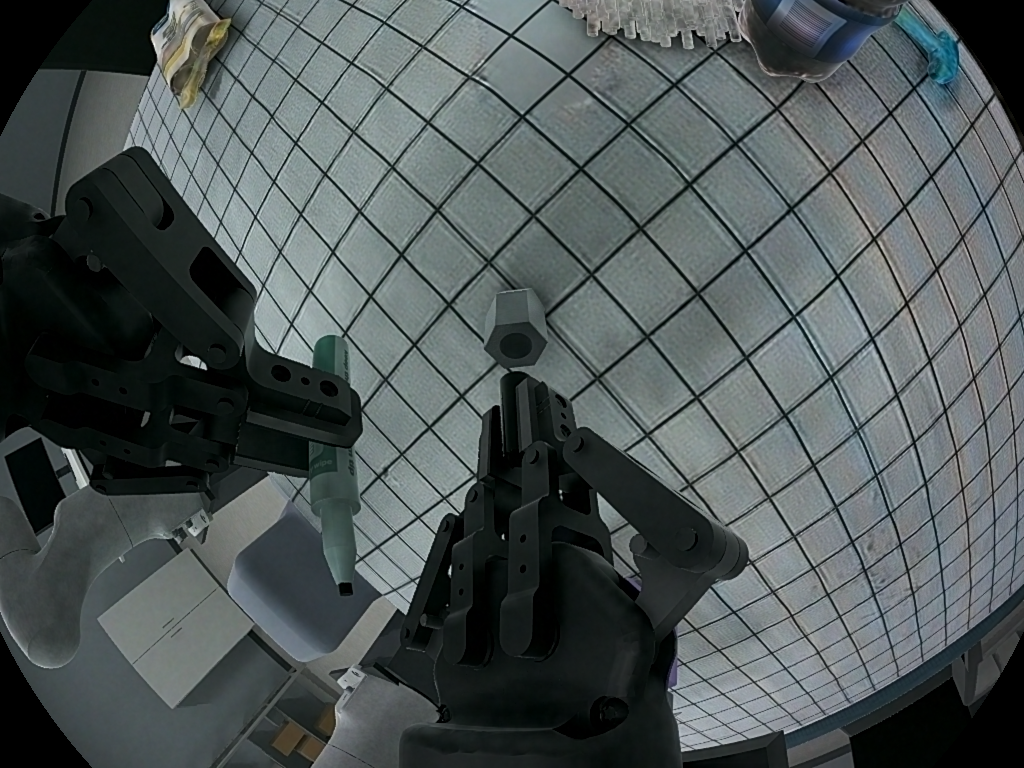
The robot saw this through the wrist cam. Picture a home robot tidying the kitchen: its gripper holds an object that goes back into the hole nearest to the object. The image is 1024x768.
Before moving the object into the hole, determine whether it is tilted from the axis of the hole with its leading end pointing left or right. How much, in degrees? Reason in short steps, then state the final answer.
Leading end at (516, 383)
30 mm back along its center line: (519, 434)
If it were straight, that would be at (517, 434)
The difference has a component of 1.9 px right
At about 2.48 px/mm, that's 1.9 / 2.48 = 0.8 mm
Its back end leans asin(0.8 / 30) = 2° that way, so its leading end points left
=> 2° left
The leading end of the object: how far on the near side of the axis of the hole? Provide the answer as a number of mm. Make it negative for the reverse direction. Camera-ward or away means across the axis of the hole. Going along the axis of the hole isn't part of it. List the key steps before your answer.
Leading end at (516, 383), hole at (515, 346)
Gap along the axis ≈ 24.8 mm
Pushed straight in, it lands at (515, 349)
Its miss has a component of 3.6 px to the far side
Scale that way ≈ 1.57 px/mm
Offset = 3.6 / 1.57 = 2.3 mm
=> -2.3
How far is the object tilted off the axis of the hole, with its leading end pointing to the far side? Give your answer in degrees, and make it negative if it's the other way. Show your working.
Leading end at (516, 383)
30 mm back along its center line: (519, 434)
If it were straight, that would be at (517, 434)
The difference has a component of 0.5 px to the far side
At about 1.56 px/mm, that's 0.5 / 1.56 = 0.3 mm
Its back end leans asin(0.3 / 30) = 1° that way, so its leading end points to the near side
=> -1
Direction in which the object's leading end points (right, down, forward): [-0.04, -0.69, 0.72]
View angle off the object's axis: 44°
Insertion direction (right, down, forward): [-0.01, -0.69, 0.73]
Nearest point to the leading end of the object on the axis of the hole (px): (517, 379)
